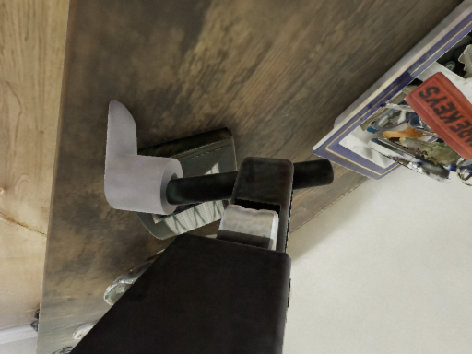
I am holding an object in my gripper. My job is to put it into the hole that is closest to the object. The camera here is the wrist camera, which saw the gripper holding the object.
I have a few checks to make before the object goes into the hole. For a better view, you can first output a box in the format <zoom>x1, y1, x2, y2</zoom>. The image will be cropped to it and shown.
<zoom>130, 130, 280, 280</zoom>
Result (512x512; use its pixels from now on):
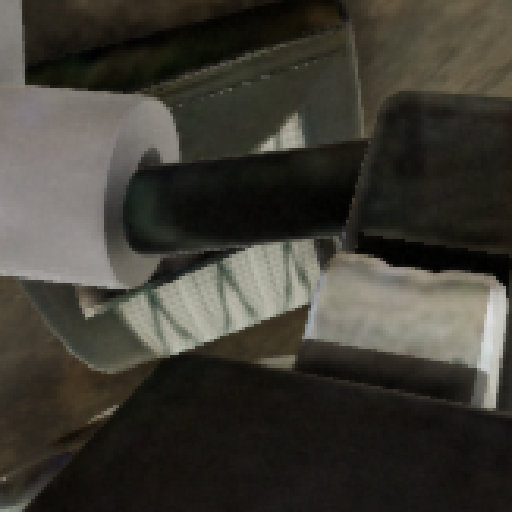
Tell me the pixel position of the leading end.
[132, 213]
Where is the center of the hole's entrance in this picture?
[146, 192]
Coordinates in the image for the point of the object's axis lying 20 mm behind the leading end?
[274, 195]
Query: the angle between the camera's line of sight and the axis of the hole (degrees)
68
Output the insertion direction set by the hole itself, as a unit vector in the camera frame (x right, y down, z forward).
[-0.99, -0.09, 0.12]
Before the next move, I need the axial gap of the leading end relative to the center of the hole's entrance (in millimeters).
1.9
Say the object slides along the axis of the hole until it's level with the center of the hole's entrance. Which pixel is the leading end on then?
[119, 212]
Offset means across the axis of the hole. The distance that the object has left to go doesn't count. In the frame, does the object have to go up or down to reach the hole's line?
It has to go up in the frame.
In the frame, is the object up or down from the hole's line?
It's down from the line in the frame.
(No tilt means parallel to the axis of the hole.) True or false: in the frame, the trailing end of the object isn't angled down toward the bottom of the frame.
True
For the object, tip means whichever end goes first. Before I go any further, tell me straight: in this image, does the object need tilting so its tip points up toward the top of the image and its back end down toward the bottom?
Yes
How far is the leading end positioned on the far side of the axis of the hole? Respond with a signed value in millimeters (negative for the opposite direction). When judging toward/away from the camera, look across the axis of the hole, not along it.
-8.6
